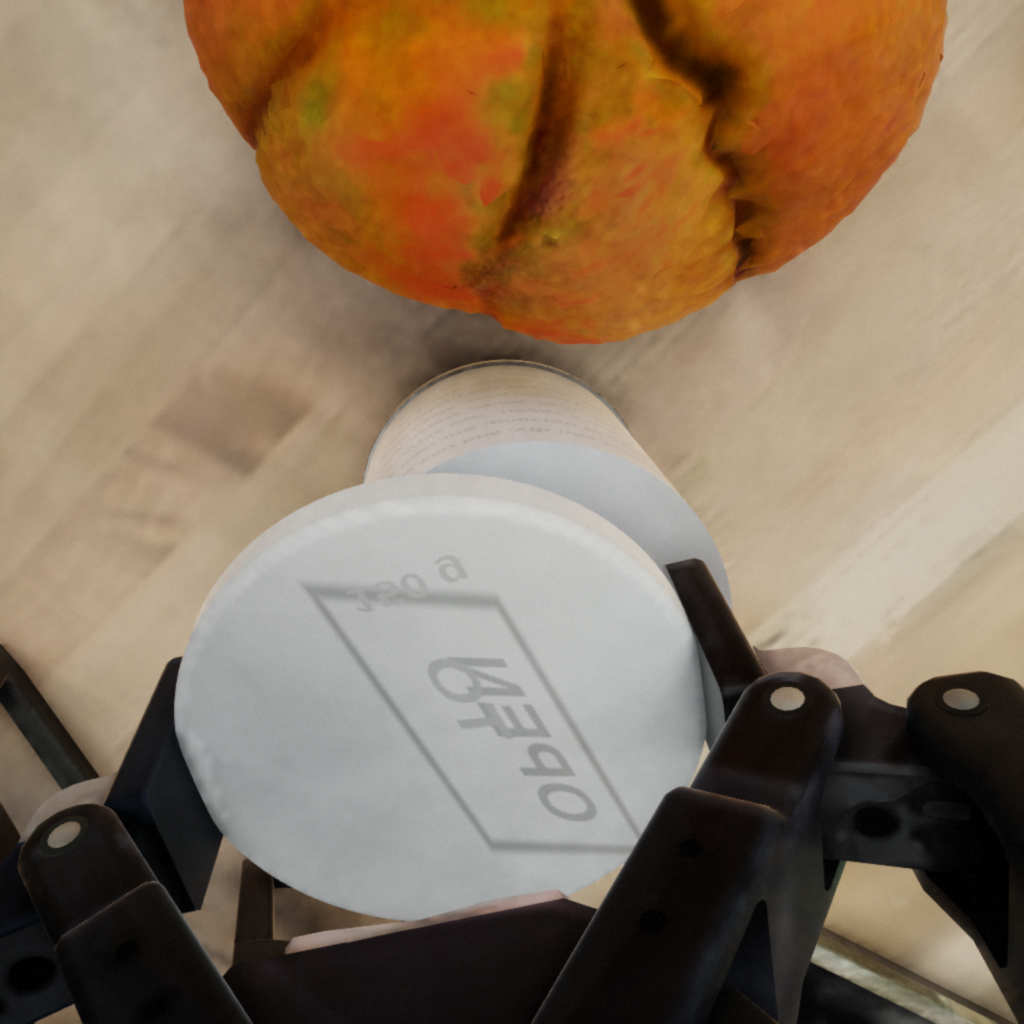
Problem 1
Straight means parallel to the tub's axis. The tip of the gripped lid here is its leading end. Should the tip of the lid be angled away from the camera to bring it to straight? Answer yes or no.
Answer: yes
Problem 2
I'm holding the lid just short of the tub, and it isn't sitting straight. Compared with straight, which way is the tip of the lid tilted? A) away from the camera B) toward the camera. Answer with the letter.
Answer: B
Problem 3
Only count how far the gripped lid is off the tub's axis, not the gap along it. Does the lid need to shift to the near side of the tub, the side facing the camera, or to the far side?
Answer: far
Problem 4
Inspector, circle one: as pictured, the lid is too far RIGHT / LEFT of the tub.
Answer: Left
